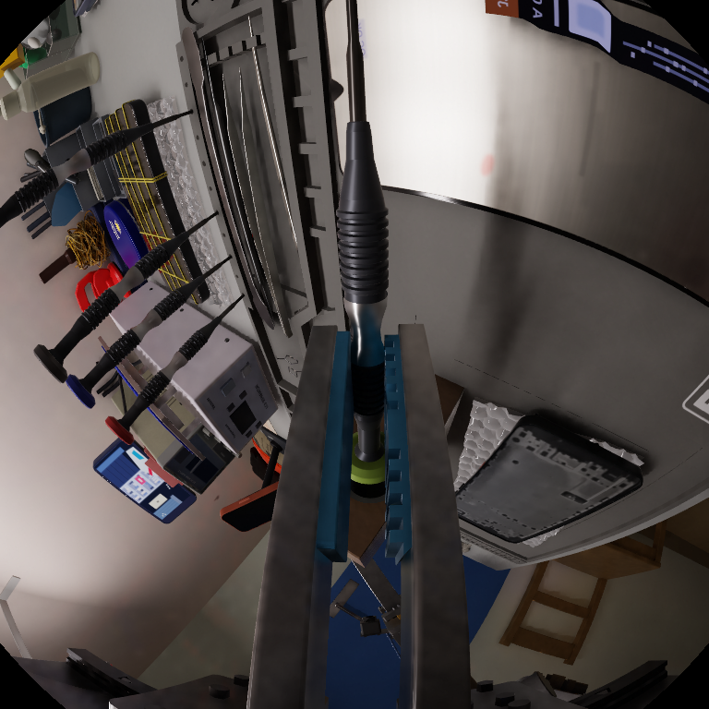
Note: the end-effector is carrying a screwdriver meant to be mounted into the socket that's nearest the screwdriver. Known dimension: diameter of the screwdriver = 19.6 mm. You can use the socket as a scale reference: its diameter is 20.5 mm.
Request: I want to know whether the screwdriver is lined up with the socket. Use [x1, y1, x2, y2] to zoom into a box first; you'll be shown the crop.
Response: [210, 240, 580, 610]
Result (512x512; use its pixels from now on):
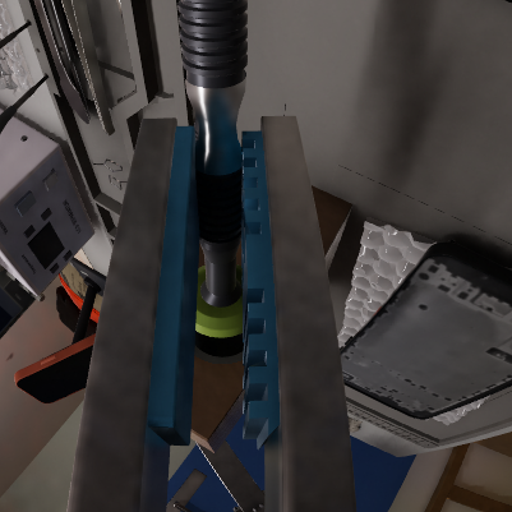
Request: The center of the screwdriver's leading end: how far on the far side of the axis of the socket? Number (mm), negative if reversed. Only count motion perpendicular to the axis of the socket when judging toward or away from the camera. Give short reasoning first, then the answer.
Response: Leading end at (221, 304), socket at (223, 323)
Gap along the axis ≈ 23.0 mm
Pushed straight in, it lands at (223, 334)
Its miss has a component of 11.5 px to the near side
Scale that way ≈ 3.23 px/mm
Offset = 11.5 / 3.23 = 3.6 mm
Answer: -3.6
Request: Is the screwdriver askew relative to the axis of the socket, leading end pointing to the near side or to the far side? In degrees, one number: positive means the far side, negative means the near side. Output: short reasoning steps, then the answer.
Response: Leading end at (221, 304)
50 mm back along its center line: (217, 124)
If it were straight, that would be at (213, 166)
The difference has a component of 46.3 px to the far side
At about 4.79 px/mm, that's 46.3 / 4.79 = 9.7 mm
Its back end leans asin(9.7 / 50) = 11° that way, so its leading end points to the near side
Answer: -11
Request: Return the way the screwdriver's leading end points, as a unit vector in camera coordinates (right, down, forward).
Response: [0.05, 0.80, 0.60]
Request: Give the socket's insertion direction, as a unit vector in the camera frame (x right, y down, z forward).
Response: [0.06, 0.67, 0.74]
